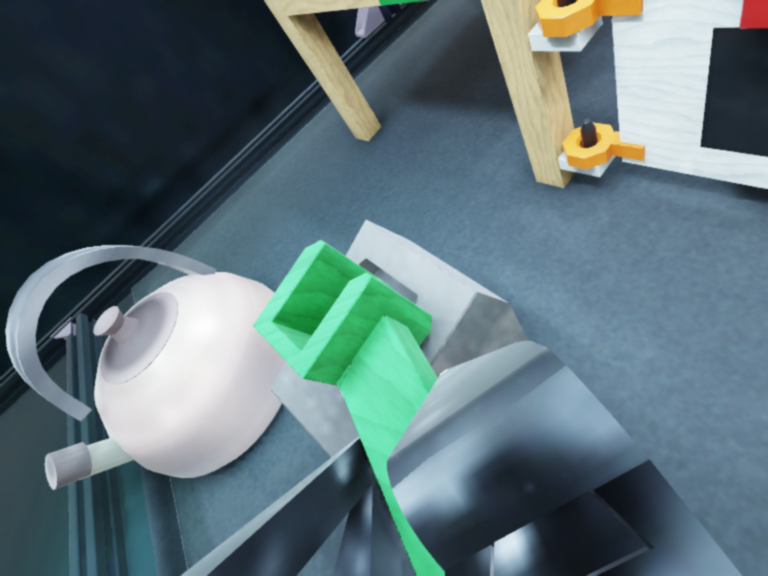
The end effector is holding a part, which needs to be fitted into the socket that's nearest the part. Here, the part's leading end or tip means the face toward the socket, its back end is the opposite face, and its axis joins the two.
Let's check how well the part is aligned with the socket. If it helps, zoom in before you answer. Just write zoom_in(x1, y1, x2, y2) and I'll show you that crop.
zoom_in(260, 200, 570, 510)
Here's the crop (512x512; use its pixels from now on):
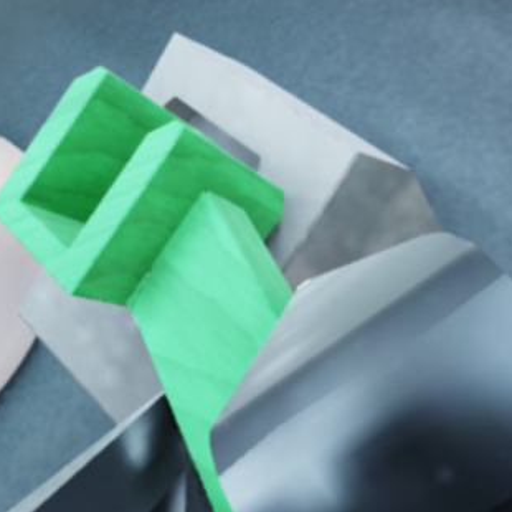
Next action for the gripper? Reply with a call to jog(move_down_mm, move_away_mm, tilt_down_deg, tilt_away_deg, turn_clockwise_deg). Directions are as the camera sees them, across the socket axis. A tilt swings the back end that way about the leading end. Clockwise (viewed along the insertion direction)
jog(-5.9, 11.5, 11, 1, 1)
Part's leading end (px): [208, 227]
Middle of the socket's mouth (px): [175, 194]
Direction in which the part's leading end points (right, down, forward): [0.48, 0.31, 0.82]
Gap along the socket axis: 4.7 mm
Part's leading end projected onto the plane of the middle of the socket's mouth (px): [220, 228]
